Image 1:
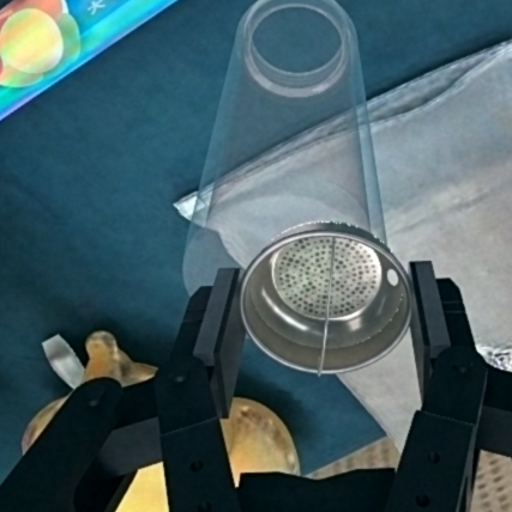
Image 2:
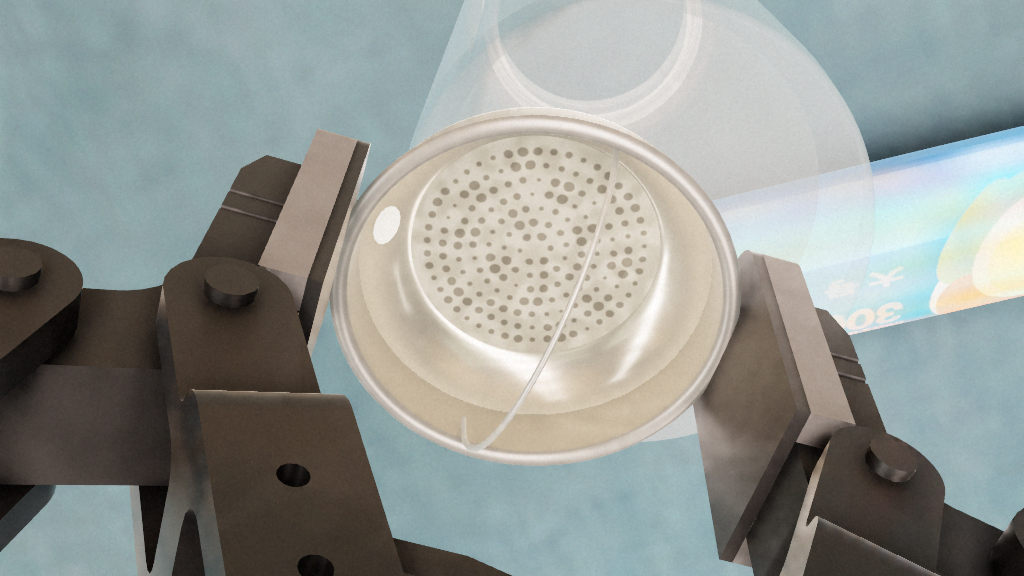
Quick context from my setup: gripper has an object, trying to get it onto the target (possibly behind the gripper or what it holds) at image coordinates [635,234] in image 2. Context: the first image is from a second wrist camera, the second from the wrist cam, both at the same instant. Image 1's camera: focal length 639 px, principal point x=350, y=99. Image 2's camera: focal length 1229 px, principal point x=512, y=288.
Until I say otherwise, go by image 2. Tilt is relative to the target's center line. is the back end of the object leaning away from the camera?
yes
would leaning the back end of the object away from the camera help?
no
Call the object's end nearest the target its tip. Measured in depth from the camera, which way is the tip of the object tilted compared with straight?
Toward the camera
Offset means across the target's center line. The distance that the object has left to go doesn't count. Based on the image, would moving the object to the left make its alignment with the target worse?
Yes
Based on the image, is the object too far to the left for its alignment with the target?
Yes
